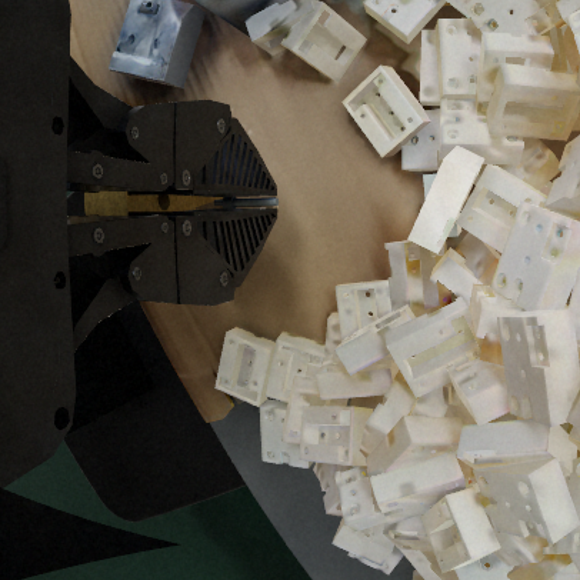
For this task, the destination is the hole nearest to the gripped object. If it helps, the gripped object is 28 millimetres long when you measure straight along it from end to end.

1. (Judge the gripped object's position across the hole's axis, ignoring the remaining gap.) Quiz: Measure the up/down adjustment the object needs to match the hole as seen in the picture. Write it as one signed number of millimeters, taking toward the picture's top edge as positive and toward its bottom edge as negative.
+3.9 mm
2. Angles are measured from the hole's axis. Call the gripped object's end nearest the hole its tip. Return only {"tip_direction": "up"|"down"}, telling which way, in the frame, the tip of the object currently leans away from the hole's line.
{"tip_direction": "up"}
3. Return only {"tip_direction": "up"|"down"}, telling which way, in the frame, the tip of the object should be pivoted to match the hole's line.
{"tip_direction": "down"}
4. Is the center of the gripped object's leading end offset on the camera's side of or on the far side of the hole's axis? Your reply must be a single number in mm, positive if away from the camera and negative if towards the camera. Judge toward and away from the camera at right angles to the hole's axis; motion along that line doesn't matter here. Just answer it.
1.3
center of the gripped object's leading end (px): (215, 202)
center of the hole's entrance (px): (163, 200)
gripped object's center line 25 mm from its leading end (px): (270, 202)
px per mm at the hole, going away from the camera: 1.3
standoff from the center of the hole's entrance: 25.1 mm
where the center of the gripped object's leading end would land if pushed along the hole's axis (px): (166, 209)
